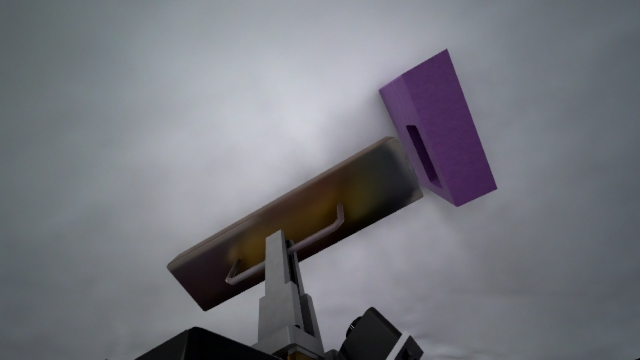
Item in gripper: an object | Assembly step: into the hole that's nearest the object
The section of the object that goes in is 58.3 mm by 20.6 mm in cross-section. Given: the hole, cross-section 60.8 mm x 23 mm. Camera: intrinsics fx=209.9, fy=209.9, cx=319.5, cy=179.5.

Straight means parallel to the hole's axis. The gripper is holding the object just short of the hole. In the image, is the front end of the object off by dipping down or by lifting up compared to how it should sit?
up

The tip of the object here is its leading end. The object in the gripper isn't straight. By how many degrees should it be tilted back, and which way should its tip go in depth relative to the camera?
2°, tip toward the camera

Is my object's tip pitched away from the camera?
Yes.
